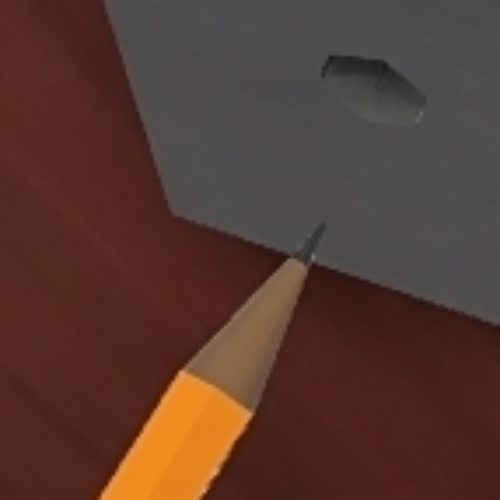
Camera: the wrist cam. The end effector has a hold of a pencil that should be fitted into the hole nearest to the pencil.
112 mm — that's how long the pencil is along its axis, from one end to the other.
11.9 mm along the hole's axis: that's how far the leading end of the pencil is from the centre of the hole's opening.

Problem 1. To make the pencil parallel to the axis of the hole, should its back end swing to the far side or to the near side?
near side
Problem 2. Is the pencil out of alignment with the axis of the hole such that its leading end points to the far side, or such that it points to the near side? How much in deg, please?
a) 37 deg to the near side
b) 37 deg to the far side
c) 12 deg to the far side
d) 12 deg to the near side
d
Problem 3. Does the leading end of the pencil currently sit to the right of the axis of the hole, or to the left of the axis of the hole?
right
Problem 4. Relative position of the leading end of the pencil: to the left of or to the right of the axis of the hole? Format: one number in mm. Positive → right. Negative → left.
+2
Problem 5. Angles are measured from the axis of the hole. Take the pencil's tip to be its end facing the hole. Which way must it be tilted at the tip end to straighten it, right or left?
left
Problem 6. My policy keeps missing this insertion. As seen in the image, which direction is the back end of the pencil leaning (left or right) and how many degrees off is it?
Left, 4 degrees
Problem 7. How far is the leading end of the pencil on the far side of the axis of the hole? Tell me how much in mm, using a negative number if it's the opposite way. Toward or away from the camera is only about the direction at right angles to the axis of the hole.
+2
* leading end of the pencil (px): (324,223)
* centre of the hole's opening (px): (372,91)
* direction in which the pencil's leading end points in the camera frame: [0.54, -0.84, 0.05]
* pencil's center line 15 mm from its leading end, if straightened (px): (245,373)
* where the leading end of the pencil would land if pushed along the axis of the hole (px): (383,110)
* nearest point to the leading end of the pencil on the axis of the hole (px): (312,204)
